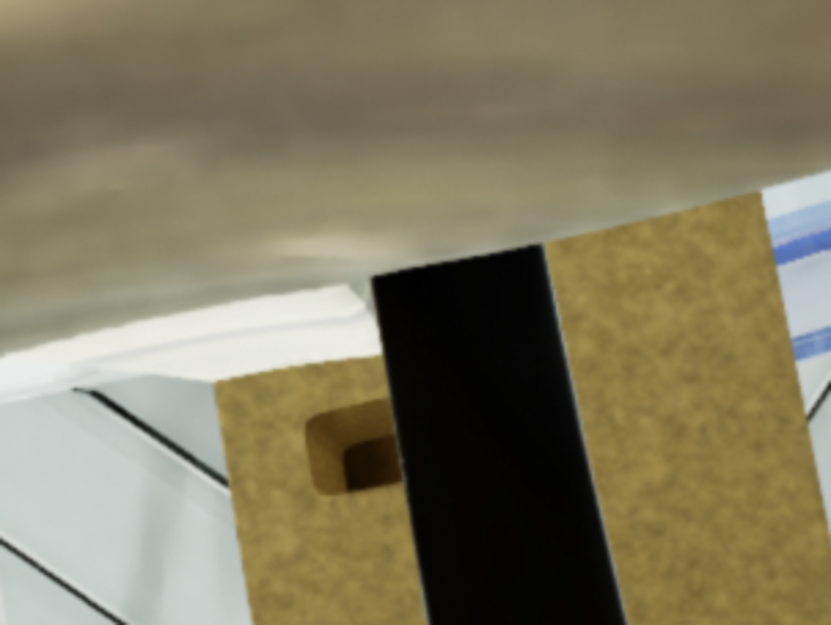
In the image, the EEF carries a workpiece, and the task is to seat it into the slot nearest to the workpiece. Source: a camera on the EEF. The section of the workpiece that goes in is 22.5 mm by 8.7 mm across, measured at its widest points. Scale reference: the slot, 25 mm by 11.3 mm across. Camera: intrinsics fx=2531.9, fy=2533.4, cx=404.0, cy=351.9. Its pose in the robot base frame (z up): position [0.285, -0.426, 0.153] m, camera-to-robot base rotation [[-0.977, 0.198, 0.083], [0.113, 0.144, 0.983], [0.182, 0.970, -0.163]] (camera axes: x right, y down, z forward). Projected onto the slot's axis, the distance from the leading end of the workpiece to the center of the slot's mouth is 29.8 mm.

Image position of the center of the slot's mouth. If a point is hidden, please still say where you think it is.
(402, 438)

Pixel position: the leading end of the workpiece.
(291, 332)

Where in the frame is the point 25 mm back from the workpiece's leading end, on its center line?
(282, 324)

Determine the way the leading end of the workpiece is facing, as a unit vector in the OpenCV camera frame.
[-0.01, 0.03, 1.00]

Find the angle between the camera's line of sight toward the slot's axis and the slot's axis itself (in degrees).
9

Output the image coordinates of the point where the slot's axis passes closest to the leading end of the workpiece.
(373, 409)

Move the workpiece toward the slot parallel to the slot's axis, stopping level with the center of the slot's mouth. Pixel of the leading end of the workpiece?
(327, 367)

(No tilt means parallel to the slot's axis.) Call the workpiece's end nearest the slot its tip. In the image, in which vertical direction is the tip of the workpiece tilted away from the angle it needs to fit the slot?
Up

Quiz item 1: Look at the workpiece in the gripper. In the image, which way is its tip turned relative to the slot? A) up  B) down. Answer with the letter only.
A

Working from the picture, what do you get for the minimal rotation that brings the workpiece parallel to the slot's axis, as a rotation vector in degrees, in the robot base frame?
[8, 0, 6]

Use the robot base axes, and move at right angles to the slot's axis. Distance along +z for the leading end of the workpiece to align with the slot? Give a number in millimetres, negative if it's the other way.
+11.0

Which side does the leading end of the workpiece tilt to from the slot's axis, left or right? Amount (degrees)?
7° left

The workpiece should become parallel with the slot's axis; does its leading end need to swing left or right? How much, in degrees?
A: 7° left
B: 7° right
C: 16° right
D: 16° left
B

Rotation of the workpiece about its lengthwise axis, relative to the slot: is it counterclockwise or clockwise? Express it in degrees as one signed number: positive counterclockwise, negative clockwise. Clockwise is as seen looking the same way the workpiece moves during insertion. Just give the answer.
-1

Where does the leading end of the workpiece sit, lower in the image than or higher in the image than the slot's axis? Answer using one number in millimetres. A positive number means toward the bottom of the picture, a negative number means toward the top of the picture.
-9.4

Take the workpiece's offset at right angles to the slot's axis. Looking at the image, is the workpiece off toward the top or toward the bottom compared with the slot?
It's off toward the top of the image.

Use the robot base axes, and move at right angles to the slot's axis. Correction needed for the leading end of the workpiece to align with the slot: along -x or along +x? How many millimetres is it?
8.0 mm -x
